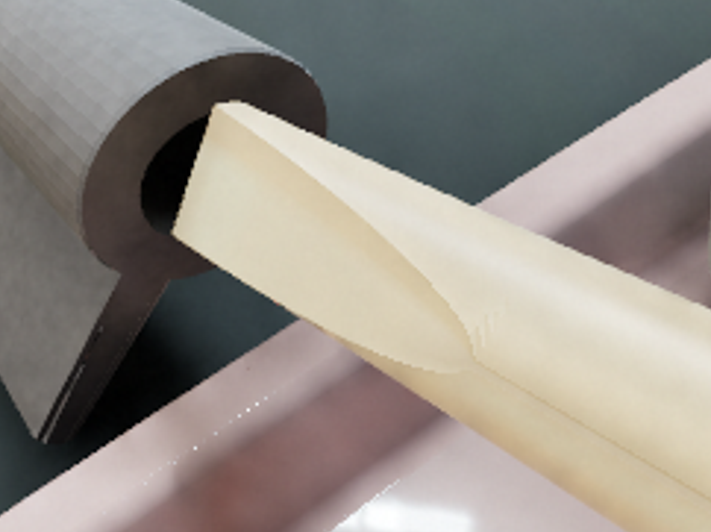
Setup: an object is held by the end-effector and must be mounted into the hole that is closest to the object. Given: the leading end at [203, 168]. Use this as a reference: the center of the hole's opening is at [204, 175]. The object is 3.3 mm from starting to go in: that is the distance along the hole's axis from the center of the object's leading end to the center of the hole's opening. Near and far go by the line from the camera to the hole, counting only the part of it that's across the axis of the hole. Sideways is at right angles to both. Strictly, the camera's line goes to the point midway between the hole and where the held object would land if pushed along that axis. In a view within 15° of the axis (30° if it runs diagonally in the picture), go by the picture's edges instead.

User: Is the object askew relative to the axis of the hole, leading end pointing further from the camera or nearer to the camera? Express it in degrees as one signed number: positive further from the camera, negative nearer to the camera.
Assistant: -5

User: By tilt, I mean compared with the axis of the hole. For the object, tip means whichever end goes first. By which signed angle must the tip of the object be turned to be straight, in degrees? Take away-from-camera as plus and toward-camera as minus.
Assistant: +5°

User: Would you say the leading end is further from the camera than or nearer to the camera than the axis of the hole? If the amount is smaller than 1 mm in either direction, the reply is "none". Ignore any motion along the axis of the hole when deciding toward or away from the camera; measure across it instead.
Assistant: Nearer

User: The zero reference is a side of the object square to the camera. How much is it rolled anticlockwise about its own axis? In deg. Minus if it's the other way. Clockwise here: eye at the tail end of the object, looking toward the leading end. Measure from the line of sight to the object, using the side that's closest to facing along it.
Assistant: 24
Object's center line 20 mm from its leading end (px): [430, 292]
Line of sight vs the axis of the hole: 48°
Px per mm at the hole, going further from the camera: 7.6
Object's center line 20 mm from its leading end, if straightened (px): [388, 313]
